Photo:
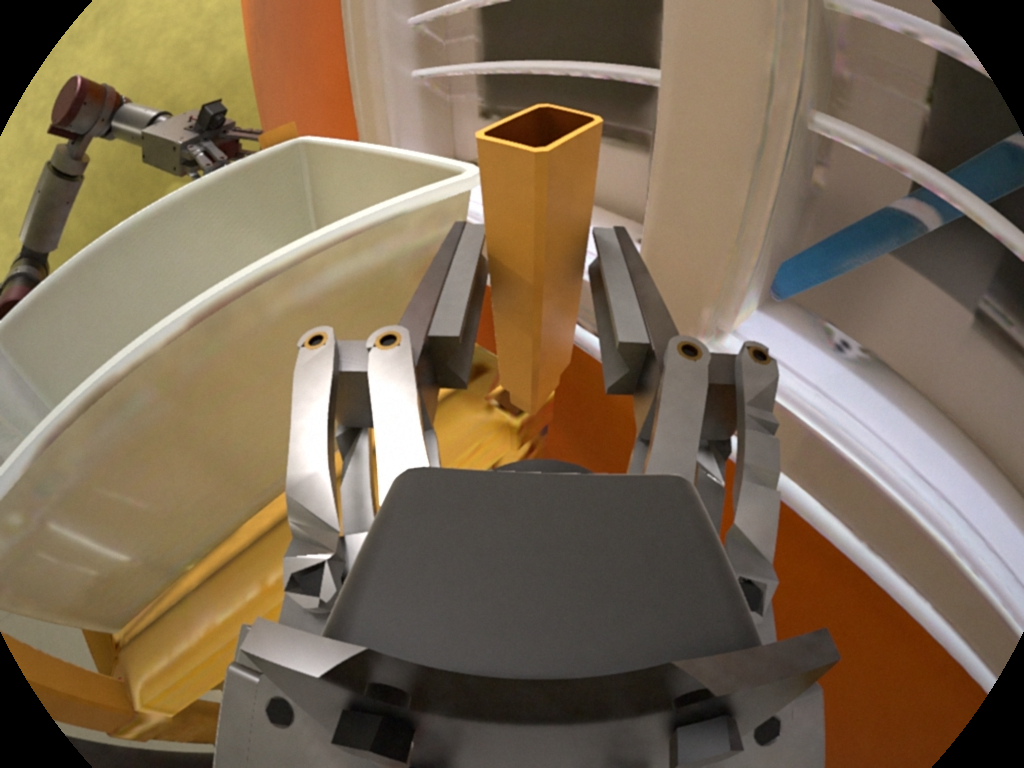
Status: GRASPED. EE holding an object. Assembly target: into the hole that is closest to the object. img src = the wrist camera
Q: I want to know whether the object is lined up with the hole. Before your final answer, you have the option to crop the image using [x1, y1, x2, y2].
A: [370, 200, 640, 470]
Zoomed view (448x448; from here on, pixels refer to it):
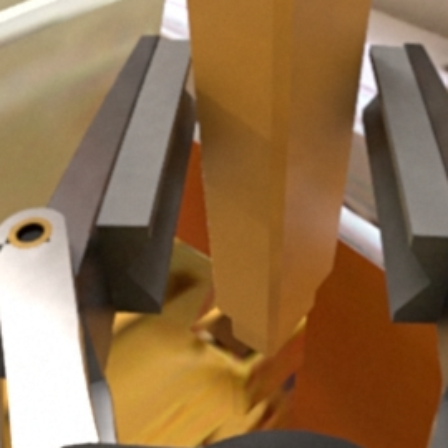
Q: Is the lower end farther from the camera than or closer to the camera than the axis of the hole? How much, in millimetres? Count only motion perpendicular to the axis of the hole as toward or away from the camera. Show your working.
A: Lower end at (273, 317), hole at (247, 319)
Gap along the axis ≈ 9.2 mm
Pushed straight in, it lands at (273, 336)
Its miss has a component of 17.3 px closer to the camera
Scale that way ≈ 2.19 px/mm
Offset = 17.3 / 2.19 = 7.9 mm
So: closer, 7.9 mm
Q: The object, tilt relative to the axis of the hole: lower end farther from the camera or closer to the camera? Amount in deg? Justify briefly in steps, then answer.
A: If it were straight, the object would be seen about 43° from end-on
It's seen about 30° from end-on
Its tail end leans 43 - 30 = 13° closer to the camera, so its lower end points farther from the camera
So: farther, 13°
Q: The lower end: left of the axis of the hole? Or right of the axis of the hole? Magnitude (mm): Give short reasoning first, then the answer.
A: Lower end at (273, 317), hole at (247, 319)
Gap along the axis ≈ 9.2 mm
Pushed straight in, it lands at (273, 336)
Its miss has a component of 25.5 px right
Scale that way ≈ 2.98 px/mm
Offset = 25.5 / 2.98 = 8.6 mm
So: right, 8.6 mm
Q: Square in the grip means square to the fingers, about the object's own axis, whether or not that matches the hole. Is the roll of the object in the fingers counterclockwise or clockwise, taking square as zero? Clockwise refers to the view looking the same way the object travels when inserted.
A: clockwise
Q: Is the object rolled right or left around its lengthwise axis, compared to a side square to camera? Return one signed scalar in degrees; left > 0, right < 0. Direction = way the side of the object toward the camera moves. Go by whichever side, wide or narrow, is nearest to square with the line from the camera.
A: +33
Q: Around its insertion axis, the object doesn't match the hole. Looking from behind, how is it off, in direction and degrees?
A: Counter-clockwise by 7°
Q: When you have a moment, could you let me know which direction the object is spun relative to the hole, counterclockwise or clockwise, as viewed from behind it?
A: Counterclockwise
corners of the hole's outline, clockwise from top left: (201, 328), (255, 286), (292, 310), (238, 355)
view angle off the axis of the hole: 43°
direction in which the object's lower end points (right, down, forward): [0.03, 0.52, 0.85]
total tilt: 13°
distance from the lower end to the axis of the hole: 11.6 mm
